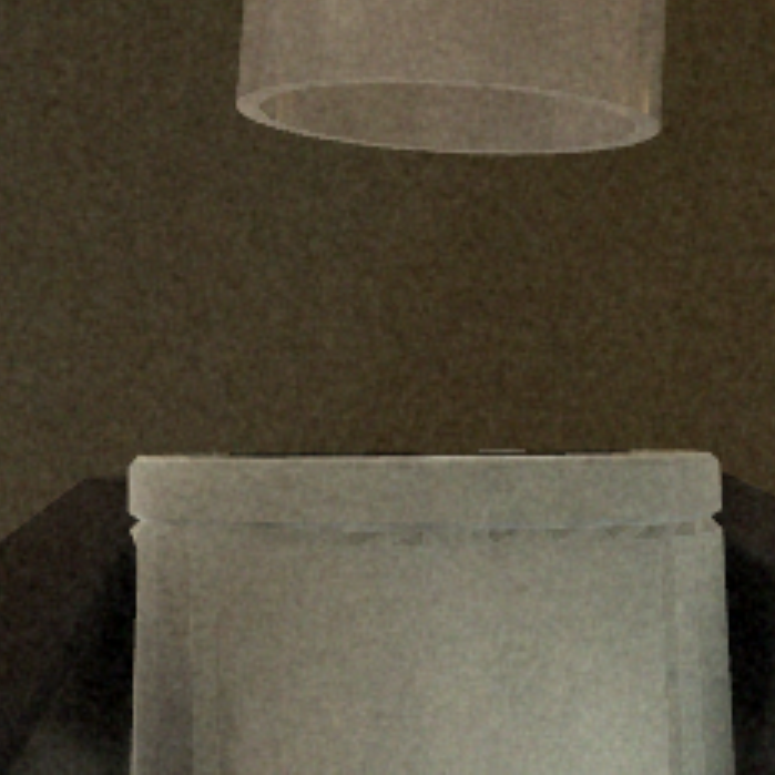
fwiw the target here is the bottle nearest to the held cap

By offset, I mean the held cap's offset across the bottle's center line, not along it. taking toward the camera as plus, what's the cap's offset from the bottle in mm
+2.9 mm

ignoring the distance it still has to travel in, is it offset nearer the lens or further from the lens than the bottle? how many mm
nearer the lens, 2.9 mm

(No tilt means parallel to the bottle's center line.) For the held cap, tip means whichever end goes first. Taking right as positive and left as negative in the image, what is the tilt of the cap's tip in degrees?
-5°
